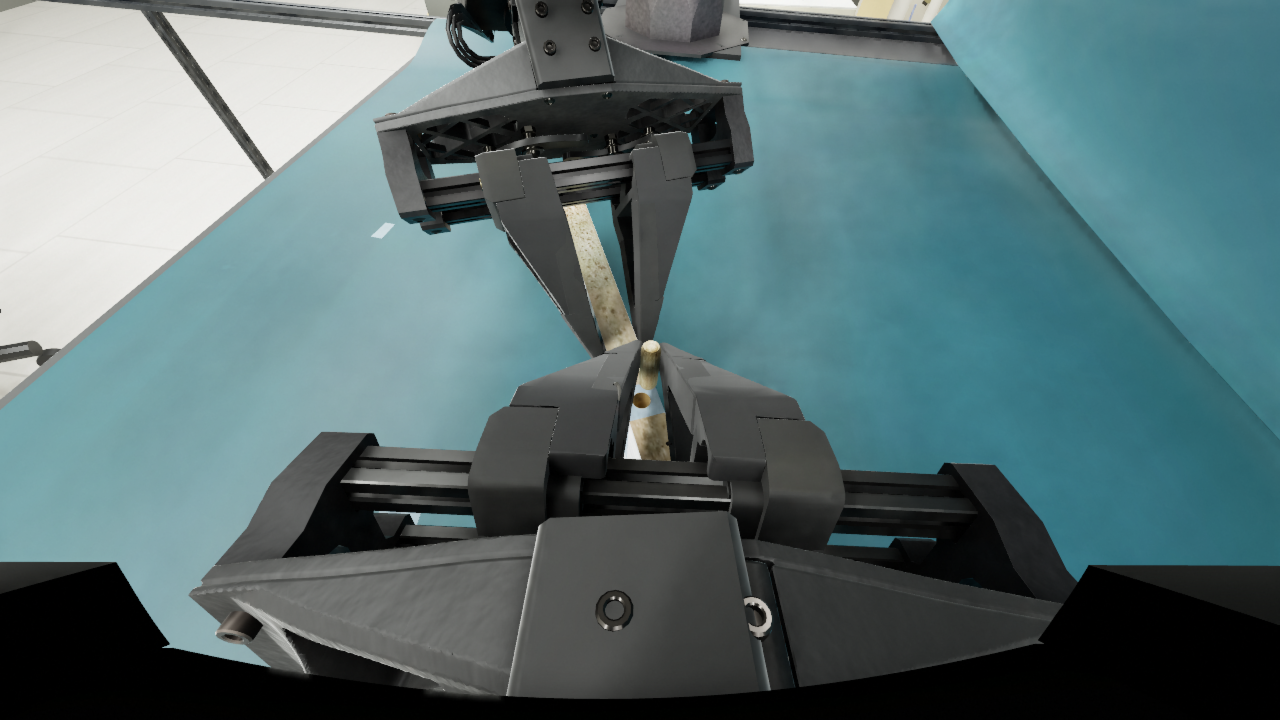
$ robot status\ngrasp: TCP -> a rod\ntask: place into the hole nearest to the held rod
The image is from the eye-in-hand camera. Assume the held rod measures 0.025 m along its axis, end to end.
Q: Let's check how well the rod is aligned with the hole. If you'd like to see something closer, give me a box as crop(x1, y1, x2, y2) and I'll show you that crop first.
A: crop(590, 350, 690, 450)
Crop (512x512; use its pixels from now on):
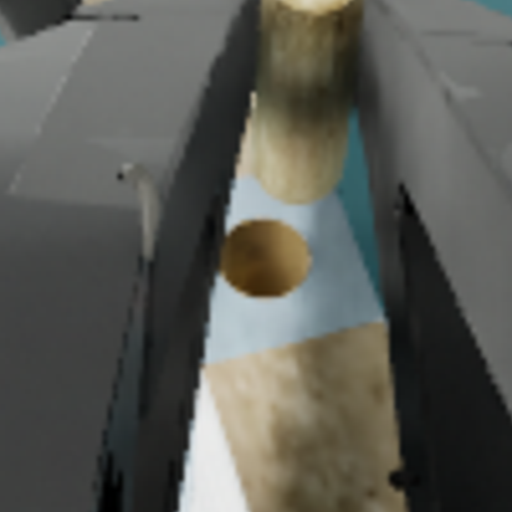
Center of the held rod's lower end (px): [295, 174]
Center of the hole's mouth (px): [263, 258]
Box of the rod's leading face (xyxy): [249, 137, 342, 212]
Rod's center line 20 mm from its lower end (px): [310, 22]
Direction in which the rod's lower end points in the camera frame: [-0.04, 0.64, 0.77]
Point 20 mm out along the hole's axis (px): [274, 128]
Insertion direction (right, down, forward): [-0.04, 0.59, 0.81]
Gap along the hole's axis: 5.6 mm
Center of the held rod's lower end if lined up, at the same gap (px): [266, 224]
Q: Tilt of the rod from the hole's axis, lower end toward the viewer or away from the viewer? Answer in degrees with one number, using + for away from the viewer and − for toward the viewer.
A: -4
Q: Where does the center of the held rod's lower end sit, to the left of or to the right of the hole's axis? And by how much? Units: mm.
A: Right, 2.1 mm
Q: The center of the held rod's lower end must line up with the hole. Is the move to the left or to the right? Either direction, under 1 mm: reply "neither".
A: Left
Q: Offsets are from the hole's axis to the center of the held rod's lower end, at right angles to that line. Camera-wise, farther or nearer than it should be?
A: Farther
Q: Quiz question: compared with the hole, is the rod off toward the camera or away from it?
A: Away from it
